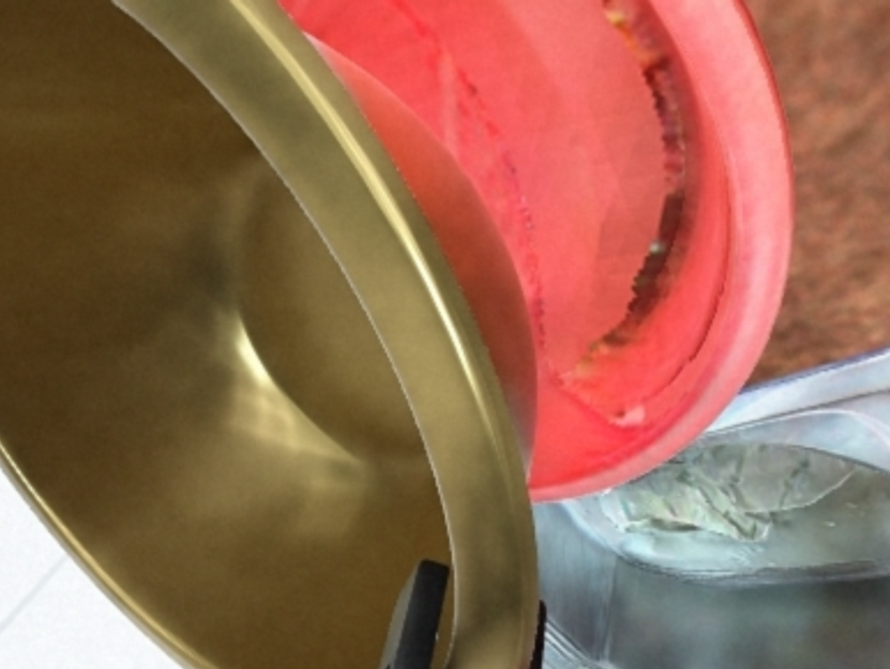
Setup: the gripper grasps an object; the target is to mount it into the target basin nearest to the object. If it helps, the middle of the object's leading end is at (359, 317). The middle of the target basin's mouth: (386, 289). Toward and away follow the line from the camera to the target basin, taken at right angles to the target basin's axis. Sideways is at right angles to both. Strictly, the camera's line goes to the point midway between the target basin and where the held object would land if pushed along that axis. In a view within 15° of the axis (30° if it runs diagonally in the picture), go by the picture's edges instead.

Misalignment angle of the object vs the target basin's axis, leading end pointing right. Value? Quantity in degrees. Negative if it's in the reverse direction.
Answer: 16.2
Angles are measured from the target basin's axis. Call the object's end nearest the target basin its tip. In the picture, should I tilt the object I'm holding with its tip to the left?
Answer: Yes
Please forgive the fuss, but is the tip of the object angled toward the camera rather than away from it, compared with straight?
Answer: No
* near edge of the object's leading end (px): (456, 197)
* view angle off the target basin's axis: 43.0°
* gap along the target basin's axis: 18.1 mm
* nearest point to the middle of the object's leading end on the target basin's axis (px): (363, 319)
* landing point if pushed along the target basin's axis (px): (382, 287)
